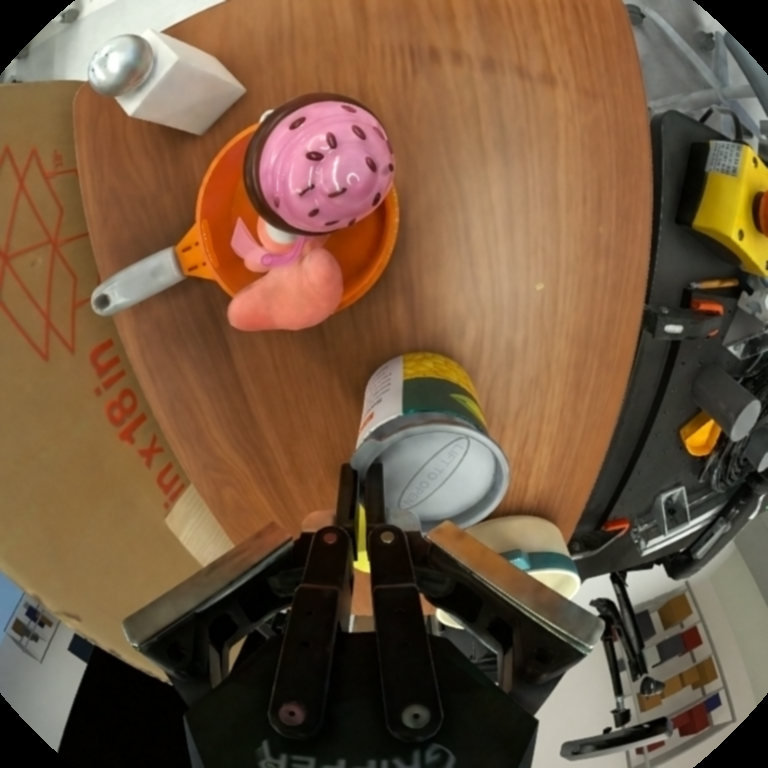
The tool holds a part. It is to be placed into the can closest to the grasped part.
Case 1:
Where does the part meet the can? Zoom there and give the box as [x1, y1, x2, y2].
[290, 350, 520, 580]
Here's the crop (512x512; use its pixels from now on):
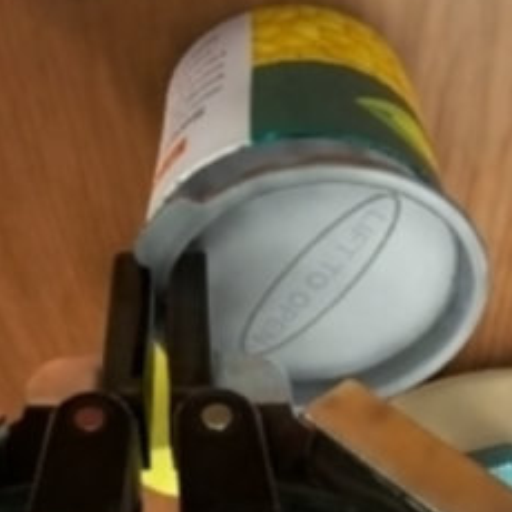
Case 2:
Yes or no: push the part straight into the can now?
No. Swing the part's back end 6° away from the viewer, pivoting on its leading end. Move the part 2.7 mm to the left. Then push it straight in.
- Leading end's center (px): [316, 279]
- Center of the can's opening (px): [301, 260]
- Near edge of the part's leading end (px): [306, 150]
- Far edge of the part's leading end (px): [322, 379]
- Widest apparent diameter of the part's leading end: 300 px
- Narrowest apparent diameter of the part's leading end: 226 px
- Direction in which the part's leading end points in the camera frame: [0.04, -0.42, 0.91]
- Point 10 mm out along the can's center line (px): [303, 295]
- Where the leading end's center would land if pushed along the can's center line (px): [314, 258]
